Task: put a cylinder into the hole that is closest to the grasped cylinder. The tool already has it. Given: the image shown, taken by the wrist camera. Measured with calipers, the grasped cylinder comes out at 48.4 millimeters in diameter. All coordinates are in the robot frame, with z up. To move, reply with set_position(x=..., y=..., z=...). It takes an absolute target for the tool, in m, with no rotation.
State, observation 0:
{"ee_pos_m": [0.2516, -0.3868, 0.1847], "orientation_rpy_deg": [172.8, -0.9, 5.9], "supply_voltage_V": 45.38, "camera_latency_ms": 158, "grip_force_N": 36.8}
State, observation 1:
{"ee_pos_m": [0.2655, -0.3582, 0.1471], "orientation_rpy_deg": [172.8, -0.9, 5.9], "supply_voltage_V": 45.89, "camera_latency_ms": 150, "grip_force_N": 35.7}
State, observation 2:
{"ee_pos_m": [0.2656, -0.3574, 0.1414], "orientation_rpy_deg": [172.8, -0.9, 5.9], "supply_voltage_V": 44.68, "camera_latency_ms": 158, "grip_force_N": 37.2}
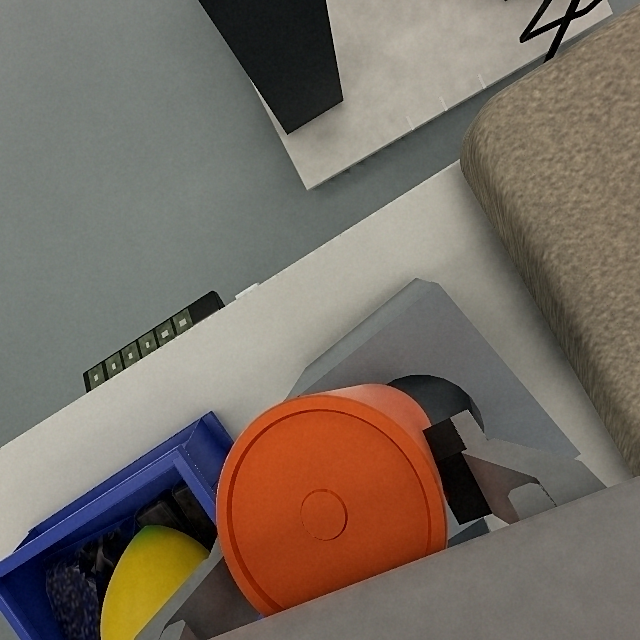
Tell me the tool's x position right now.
0.2656 m
